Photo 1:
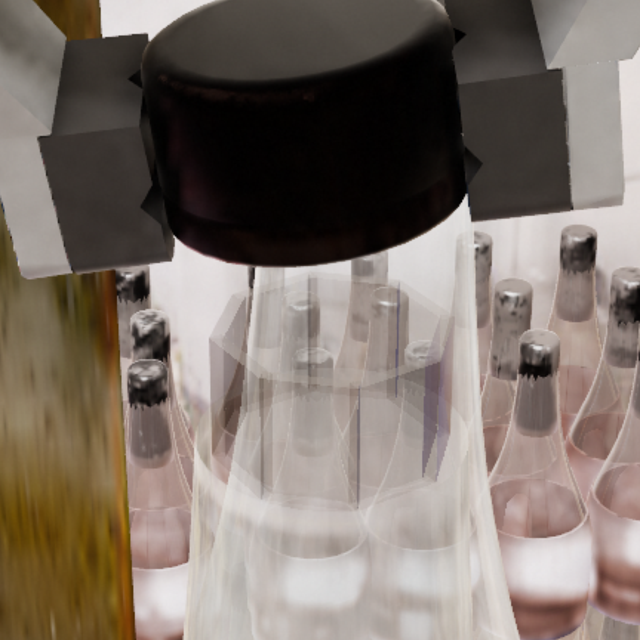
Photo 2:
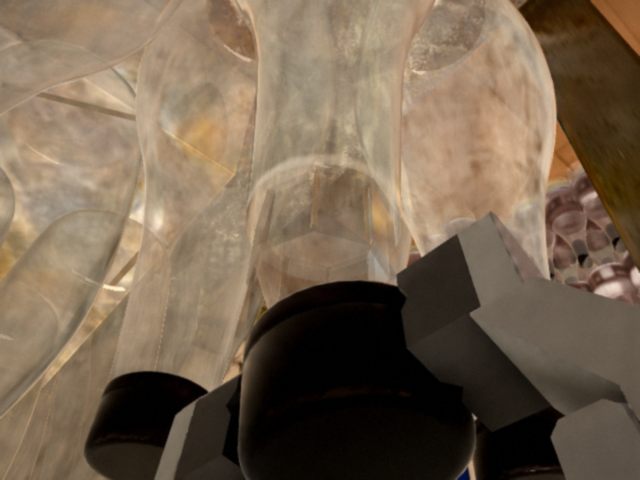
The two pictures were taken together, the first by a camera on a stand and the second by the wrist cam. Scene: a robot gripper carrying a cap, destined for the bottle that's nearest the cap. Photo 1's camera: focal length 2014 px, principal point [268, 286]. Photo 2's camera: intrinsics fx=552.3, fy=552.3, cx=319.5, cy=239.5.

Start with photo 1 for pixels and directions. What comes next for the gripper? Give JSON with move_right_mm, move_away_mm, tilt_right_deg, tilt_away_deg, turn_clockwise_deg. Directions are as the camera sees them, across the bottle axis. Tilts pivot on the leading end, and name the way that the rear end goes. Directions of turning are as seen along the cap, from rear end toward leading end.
{"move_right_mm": 1.6, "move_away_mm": -4.5, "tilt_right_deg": 7, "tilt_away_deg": 0, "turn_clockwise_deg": 0}

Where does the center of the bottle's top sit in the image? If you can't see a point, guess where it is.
[333, 326]

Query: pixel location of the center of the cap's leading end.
[317, 196]

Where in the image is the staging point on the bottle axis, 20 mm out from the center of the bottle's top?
[334, 140]

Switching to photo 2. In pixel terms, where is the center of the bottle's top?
[320, 281]

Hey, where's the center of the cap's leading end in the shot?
[345, 353]

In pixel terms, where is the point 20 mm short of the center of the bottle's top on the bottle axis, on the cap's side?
[315, 391]

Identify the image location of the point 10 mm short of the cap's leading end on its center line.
[352, 412]

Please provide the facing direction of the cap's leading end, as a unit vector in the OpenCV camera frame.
[-0.06, -0.62, 0.78]

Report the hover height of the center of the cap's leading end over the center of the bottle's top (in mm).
12.0

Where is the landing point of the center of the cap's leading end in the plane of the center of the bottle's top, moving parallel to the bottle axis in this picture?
[346, 292]

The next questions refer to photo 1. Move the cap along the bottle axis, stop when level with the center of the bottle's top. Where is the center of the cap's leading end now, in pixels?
[317, 305]

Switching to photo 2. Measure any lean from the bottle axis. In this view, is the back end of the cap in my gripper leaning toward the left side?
No

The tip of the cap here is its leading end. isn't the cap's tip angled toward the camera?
no
